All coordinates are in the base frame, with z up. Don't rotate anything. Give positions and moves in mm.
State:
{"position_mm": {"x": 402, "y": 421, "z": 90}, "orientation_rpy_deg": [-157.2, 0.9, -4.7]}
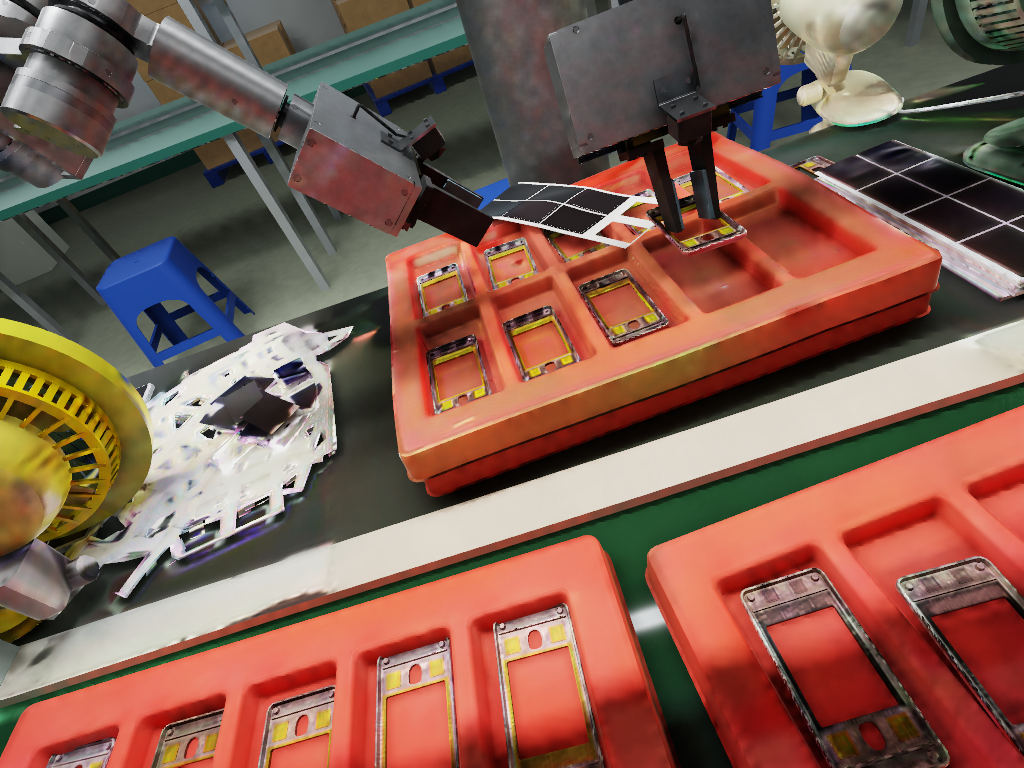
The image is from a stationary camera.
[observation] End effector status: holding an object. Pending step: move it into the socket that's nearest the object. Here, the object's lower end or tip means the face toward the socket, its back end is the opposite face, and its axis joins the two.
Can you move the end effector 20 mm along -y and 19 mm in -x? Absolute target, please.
{"x": 383, "y": 401, "z": 90}
